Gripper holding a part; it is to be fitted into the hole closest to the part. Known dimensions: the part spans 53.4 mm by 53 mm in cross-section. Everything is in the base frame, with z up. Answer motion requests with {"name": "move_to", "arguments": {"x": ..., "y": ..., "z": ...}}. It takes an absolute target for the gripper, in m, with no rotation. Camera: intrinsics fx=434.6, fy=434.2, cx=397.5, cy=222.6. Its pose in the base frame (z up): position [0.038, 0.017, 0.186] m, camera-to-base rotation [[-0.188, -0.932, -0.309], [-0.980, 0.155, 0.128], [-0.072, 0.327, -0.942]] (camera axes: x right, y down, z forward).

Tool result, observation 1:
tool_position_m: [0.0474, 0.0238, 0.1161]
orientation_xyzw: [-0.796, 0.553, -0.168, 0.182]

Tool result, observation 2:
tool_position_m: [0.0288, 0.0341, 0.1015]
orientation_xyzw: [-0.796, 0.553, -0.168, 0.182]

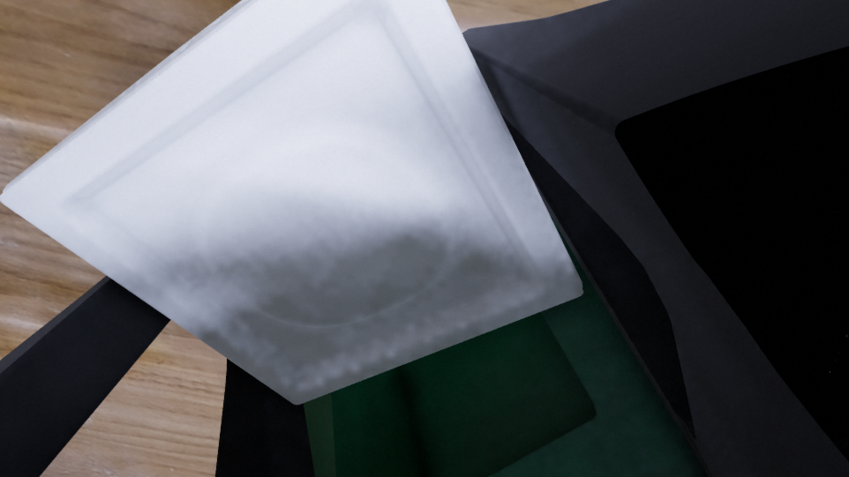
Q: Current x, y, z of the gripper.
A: [0.0288, 0.0341, 0.1015]
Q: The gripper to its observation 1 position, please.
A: {"name": "move_to", "arguments": {"x": 0.0474, "y": 0.0238, "z": 0.1161}}
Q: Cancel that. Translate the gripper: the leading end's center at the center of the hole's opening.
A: {"name": "move_to", "arguments": {"x": 0.0057, "y": 0.0369, "z": 0.1057}}
